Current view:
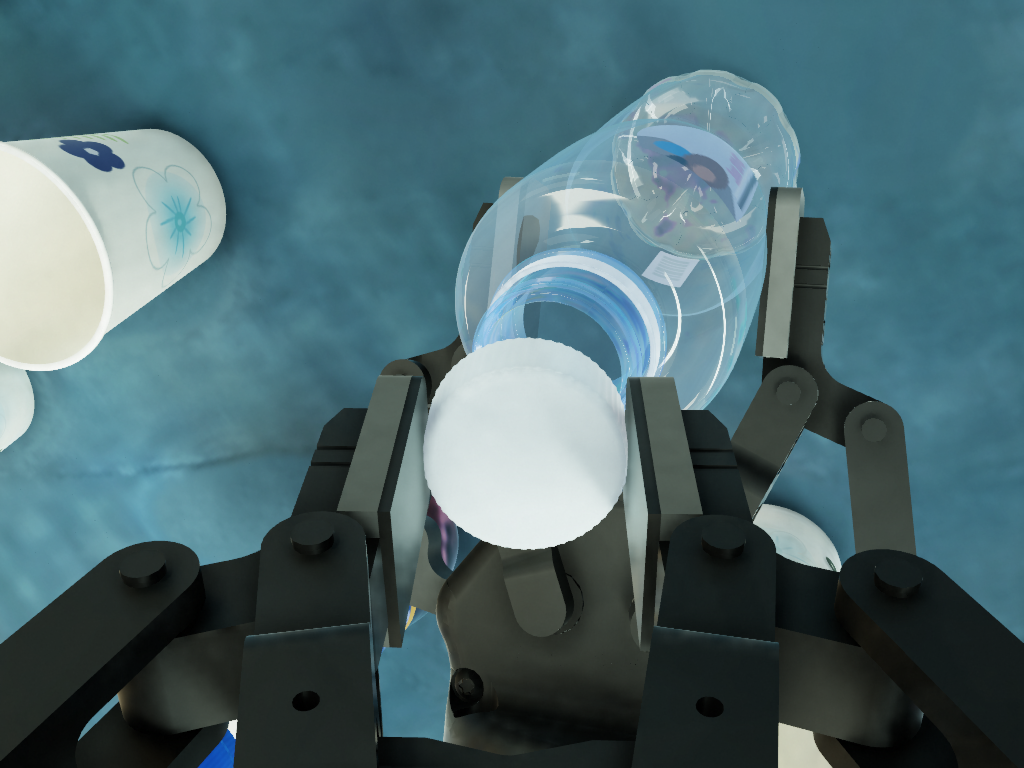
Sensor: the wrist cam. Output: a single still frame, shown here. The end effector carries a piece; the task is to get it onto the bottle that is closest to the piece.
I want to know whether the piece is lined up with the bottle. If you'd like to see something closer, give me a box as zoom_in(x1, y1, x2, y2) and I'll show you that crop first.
zoom_in(350, 260, 720, 630)
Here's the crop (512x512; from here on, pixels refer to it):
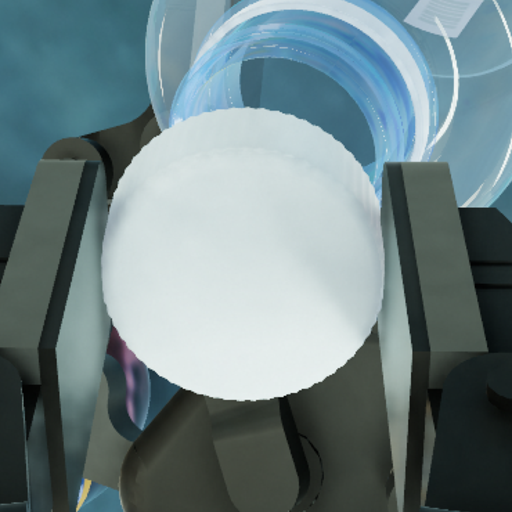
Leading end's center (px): [245, 234]
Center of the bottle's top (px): [276, 153]
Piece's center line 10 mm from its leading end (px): [242, 274]
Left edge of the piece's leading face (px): [108, 232]
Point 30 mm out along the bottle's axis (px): [197, 258]
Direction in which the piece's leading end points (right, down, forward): [0.04, -0.41, 0.91]
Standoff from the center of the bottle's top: 12 mm
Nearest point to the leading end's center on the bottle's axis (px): [249, 190]
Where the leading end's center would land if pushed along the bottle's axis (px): [272, 195]

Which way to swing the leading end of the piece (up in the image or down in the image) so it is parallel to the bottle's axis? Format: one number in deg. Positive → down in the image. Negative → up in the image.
1

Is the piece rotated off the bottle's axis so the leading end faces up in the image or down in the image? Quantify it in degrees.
1° up

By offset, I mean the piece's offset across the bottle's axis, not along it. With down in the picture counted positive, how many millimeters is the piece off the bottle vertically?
6 mm

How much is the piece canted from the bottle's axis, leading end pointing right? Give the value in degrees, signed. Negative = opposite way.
-15

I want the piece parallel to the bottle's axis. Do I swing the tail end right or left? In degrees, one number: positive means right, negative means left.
-15
